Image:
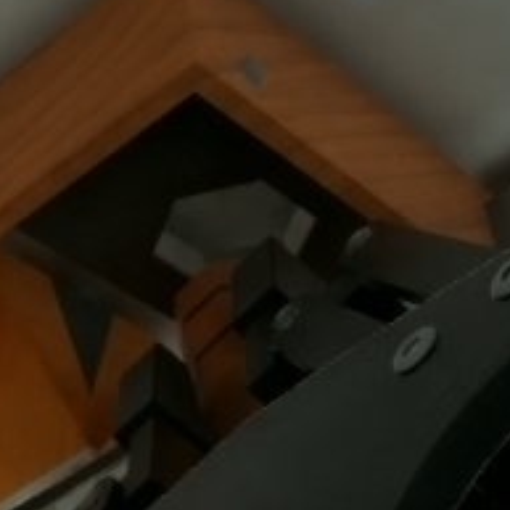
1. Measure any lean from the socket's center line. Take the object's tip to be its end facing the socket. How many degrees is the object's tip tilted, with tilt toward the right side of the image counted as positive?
-6°
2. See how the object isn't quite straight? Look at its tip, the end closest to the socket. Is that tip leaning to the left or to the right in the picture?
Left
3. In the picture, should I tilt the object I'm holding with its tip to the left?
No
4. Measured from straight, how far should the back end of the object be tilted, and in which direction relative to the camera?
17°, away from the camera
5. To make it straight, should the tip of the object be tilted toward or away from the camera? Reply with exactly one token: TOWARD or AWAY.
TOWARD
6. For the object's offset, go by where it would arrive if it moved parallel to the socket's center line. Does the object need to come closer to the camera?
Yes.
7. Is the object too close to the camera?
No.
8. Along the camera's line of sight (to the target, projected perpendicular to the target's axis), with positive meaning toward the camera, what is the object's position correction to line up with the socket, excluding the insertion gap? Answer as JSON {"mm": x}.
{"mm": 10.2}
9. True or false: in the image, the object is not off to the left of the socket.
False
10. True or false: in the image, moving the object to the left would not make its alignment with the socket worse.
False
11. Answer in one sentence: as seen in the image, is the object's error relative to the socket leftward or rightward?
Its error is leftward.
